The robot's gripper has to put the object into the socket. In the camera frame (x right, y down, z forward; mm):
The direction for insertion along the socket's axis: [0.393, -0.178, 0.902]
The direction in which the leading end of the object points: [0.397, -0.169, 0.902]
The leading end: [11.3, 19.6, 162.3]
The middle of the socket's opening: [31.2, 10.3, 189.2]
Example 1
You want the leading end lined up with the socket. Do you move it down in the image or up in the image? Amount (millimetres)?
4 mm up
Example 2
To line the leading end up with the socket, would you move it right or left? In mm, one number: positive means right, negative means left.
7
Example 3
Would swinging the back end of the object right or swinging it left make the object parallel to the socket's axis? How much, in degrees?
0.3° right
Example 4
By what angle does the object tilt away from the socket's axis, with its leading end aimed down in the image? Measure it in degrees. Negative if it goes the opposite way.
0.5
